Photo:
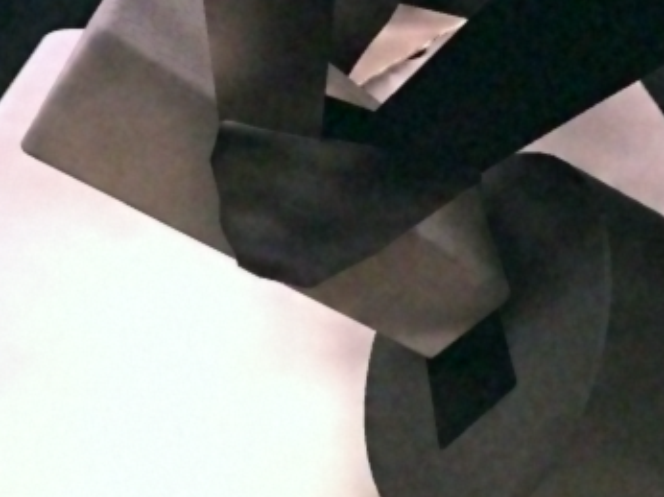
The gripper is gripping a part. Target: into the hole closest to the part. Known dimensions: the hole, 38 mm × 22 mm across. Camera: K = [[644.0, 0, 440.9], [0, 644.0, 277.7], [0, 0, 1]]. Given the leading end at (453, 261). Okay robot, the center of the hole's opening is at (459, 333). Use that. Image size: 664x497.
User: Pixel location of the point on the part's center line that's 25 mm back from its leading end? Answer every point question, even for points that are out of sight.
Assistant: (353, 196)

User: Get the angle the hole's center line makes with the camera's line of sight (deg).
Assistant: 58.3

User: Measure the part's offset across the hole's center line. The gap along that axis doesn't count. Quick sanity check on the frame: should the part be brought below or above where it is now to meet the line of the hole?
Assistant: Below

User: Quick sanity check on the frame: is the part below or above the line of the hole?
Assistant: Above

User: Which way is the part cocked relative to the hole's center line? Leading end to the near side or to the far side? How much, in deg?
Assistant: 7.1 degrees to the far side

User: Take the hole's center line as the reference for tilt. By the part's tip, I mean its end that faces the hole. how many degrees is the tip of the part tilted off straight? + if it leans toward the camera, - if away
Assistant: -7.1°

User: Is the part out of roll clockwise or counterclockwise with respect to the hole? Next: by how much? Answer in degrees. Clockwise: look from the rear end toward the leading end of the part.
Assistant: 1.6 degrees counterclockwise

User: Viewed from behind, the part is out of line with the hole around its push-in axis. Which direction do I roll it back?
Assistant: Clockwise

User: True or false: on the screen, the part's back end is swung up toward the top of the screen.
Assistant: True

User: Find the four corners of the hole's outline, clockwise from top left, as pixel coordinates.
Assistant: (475, 226), (517, 384), (439, 453), (416, 295)

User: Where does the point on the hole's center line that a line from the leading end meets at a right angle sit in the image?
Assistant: (446, 328)

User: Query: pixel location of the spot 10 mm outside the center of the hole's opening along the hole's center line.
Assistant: (413, 317)

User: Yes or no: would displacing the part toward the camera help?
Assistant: Yes

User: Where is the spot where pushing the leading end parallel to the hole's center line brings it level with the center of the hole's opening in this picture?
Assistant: (465, 266)

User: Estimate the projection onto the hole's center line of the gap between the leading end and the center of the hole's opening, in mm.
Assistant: 2.9

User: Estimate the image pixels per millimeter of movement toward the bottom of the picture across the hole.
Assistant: 5.4
